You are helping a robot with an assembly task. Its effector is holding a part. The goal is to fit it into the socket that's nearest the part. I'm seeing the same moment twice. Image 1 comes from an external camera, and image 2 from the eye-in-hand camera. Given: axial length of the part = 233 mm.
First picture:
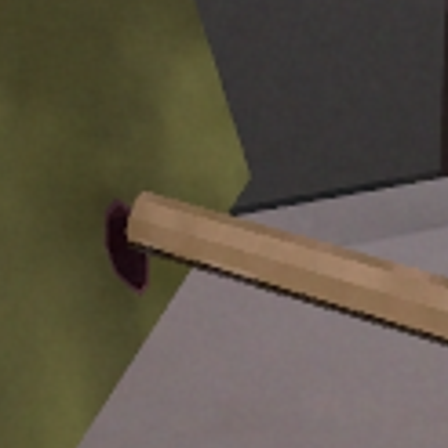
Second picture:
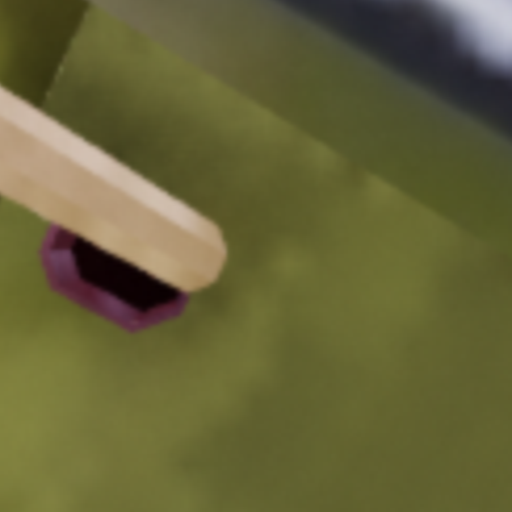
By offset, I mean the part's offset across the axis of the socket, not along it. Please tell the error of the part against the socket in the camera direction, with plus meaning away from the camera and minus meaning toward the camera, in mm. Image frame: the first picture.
-3 mm

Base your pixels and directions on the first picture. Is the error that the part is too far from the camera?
No

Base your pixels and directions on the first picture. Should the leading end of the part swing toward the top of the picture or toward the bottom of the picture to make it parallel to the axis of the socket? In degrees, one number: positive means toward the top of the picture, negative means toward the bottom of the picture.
-27.6

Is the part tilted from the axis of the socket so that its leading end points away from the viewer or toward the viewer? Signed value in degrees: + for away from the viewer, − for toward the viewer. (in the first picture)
-7.7

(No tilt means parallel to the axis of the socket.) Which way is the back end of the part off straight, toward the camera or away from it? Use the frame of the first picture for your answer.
Away from the camera, by 7.7°.

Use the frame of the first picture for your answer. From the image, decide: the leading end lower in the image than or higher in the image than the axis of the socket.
Higher

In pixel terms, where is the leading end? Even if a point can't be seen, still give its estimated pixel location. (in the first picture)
x=133, y=220

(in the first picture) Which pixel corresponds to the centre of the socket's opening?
x=126, y=250

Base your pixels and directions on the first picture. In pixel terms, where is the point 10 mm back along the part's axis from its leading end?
x=241, y=253

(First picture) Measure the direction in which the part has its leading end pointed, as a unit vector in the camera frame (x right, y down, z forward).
[-0.96, -0.28, 0.09]

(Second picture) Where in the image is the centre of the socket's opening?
x=122, y=254

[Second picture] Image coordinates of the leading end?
x=184, y=250

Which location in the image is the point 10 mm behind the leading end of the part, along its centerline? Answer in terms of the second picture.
x=105, y=204

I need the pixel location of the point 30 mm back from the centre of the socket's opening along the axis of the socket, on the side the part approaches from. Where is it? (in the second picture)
x=90, y=260

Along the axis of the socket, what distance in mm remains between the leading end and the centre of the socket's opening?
2 mm

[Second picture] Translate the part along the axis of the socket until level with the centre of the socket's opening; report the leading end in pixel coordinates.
x=185, y=250

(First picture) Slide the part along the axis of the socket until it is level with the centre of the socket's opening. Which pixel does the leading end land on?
x=108, y=225

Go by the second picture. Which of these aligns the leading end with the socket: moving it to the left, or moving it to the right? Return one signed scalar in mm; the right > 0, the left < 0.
-4
